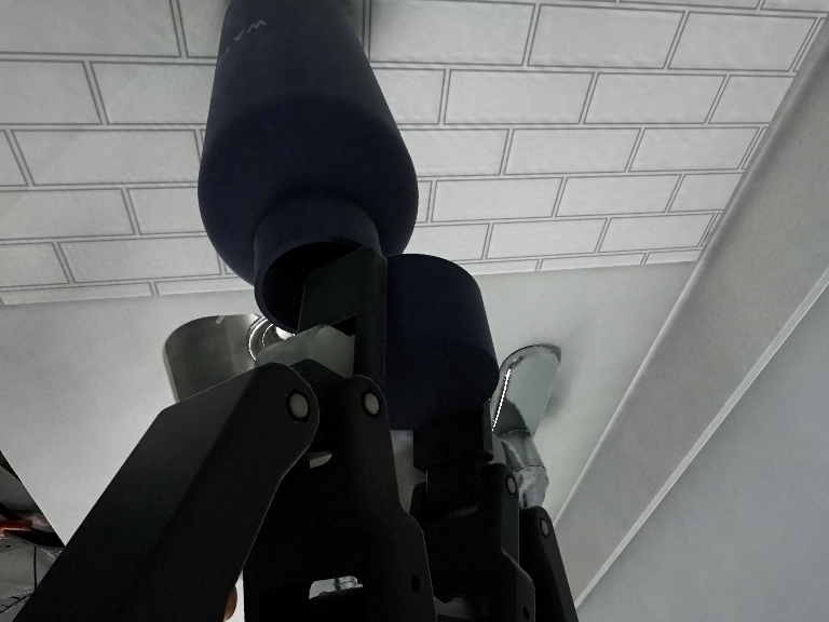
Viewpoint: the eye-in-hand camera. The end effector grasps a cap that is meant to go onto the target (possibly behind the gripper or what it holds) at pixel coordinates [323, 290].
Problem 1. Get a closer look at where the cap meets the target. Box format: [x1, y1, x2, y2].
[170, 130, 600, 560]
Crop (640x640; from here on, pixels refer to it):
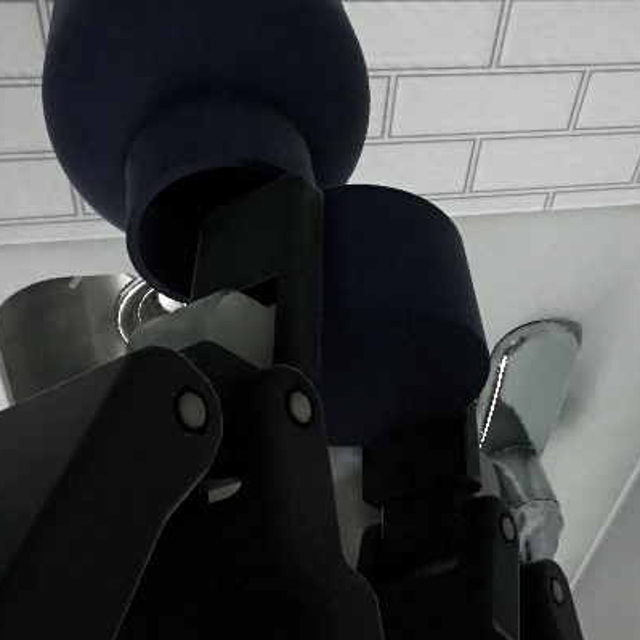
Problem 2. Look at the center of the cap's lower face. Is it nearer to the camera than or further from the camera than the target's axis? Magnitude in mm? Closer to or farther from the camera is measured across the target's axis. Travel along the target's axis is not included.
5 mm further
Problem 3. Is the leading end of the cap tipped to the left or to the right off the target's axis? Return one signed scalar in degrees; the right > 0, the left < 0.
6.5
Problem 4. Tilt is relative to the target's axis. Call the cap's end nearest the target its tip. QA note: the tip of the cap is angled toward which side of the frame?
Right
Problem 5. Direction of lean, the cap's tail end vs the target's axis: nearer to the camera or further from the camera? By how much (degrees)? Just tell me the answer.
6.9° further
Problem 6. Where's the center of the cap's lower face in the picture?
x=349, y=265
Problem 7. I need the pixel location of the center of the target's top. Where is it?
x=228, y=239
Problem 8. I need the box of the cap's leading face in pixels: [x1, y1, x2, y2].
[233, 181, 463, 332]
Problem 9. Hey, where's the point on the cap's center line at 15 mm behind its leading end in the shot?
x=357, y=331
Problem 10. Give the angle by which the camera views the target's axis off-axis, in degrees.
39.9
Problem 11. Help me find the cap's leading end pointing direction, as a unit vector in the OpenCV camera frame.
[-0.10, -0.76, 0.64]
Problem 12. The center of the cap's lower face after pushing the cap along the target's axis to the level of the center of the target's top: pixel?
x=341, y=237
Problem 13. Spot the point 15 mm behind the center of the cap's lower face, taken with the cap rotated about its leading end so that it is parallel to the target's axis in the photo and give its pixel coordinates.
x=366, y=323
